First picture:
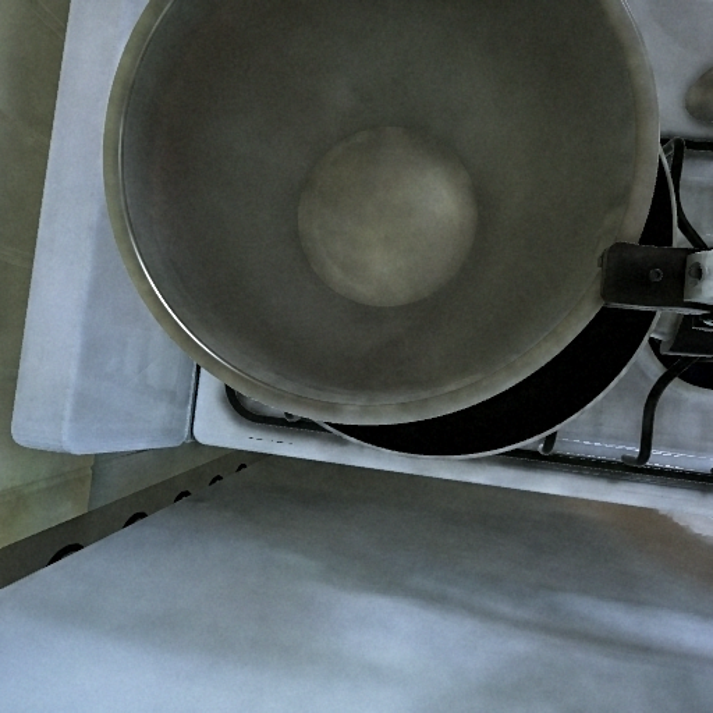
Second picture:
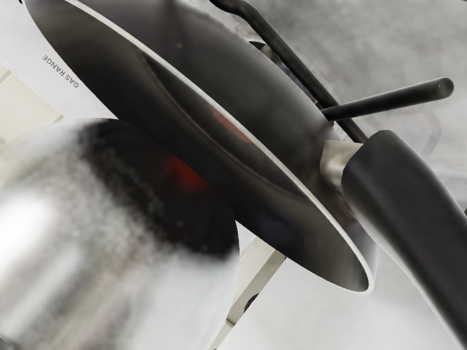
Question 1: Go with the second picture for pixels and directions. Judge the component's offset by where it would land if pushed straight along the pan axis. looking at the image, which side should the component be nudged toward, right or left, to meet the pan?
right
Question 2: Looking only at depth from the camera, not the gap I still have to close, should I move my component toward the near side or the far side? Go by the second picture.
Toward the near side.
